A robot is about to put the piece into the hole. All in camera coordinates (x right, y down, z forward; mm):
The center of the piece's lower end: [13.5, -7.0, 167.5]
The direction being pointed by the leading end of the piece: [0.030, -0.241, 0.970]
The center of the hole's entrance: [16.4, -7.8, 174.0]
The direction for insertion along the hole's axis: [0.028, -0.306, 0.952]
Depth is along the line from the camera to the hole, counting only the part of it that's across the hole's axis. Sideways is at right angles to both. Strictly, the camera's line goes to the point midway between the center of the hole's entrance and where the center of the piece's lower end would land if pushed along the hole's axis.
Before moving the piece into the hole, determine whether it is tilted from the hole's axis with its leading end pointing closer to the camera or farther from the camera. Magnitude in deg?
farther, 4°
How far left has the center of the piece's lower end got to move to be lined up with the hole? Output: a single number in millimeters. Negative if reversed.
-2.4
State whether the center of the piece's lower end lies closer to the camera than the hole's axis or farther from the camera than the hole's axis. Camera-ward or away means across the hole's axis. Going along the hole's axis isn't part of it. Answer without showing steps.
closer
